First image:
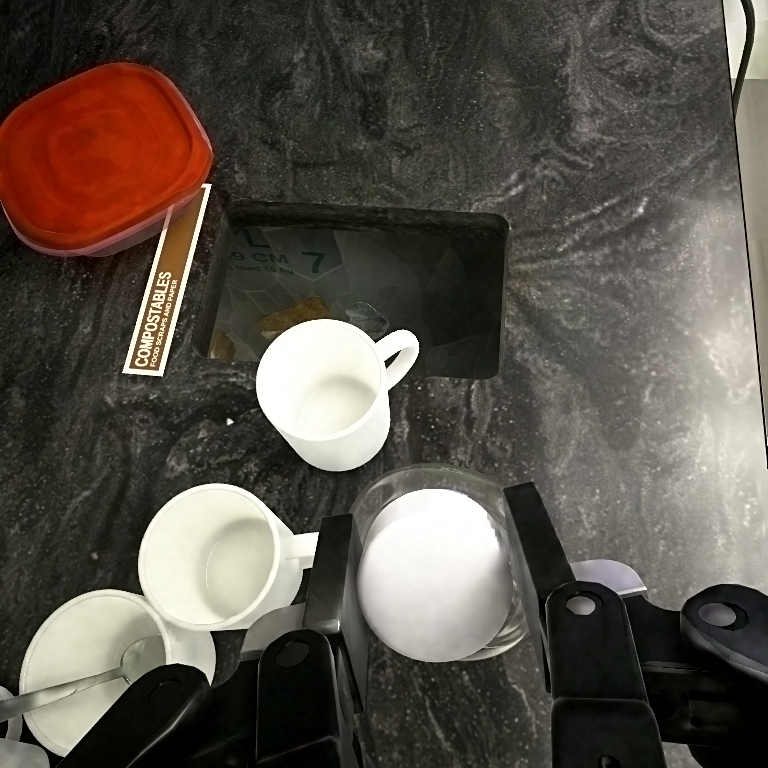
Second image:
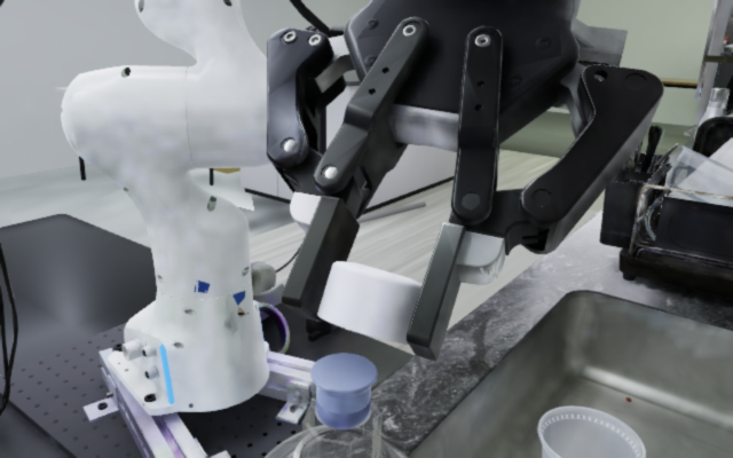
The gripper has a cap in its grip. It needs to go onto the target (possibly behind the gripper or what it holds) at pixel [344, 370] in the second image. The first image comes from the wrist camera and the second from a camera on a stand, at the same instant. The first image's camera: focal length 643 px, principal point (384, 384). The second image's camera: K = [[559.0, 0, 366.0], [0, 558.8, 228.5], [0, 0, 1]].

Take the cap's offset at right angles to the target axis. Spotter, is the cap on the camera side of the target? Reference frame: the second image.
No
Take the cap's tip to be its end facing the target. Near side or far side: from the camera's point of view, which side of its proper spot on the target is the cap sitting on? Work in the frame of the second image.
Far side
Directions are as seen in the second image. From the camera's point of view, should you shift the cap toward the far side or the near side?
The near side
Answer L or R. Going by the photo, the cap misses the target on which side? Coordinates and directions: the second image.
R
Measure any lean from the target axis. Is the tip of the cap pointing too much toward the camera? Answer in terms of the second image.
Yes
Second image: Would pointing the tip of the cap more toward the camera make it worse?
Yes
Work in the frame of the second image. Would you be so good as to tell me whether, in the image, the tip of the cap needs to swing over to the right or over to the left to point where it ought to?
It needs to swing 15° over to the right.
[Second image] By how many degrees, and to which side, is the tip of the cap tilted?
15° to the left
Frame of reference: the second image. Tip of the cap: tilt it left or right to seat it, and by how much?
Right by 15°
